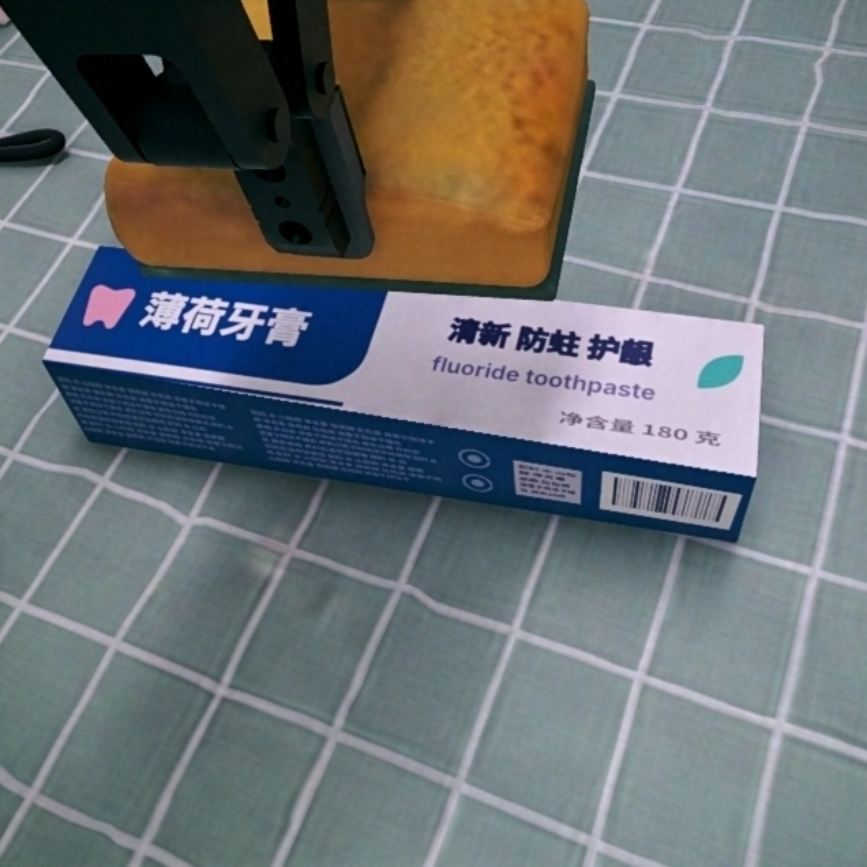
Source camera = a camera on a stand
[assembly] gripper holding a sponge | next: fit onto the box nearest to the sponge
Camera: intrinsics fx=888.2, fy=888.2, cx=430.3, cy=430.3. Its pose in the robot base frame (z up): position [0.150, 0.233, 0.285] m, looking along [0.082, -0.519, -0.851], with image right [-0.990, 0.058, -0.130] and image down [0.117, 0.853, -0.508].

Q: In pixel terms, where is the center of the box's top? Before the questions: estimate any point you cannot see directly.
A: [381, 344]
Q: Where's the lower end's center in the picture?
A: [372, 183]
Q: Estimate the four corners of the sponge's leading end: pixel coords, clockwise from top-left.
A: [230, 91], [596, 90], [557, 304], [142, 280]
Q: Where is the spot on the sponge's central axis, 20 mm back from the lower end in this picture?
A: [351, 116]
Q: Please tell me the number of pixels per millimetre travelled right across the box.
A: 3.2
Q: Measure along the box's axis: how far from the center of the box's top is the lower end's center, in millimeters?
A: 68 mm
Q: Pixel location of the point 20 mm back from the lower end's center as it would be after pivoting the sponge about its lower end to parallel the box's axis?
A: [355, 116]
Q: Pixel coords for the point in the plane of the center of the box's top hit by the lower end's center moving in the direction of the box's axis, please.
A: [413, 349]
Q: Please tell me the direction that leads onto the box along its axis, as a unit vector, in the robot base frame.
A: [0.00, 0.00, -1.00]
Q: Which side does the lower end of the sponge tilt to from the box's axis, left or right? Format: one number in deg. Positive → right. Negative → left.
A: 2.5
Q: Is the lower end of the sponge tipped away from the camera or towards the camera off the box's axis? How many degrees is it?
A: 0.9 degrees towards
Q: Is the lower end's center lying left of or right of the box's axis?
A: right
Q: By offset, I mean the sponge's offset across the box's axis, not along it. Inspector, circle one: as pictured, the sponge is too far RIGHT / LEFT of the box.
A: Right
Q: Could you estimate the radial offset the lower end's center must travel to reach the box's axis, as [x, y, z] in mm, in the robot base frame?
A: [9.9, -3.5, 0.0]
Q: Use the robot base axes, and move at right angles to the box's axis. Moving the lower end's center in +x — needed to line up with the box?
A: yes
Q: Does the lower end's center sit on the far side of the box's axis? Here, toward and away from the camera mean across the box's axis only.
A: no
